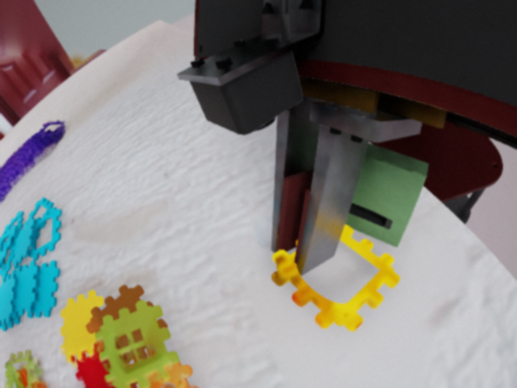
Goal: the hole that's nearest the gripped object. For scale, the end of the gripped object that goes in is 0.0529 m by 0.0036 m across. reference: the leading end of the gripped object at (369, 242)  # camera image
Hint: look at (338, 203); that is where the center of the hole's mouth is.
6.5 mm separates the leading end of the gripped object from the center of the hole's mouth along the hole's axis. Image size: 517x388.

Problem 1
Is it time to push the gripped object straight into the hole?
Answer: Not yet. Swing the gripped object's rear end 15 degrees right and 6 degrees toward the camera, pivoting on its leading end. Move the gripped object 2.55 cm left and 0.63 cm toward the camera. Then guide it straight in.
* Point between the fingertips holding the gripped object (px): (303, 251)
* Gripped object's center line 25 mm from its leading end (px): (340, 267)
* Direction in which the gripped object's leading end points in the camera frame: [0.79, -0.38, 0.47]
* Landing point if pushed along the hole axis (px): (372, 235)
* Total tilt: 16 degrees
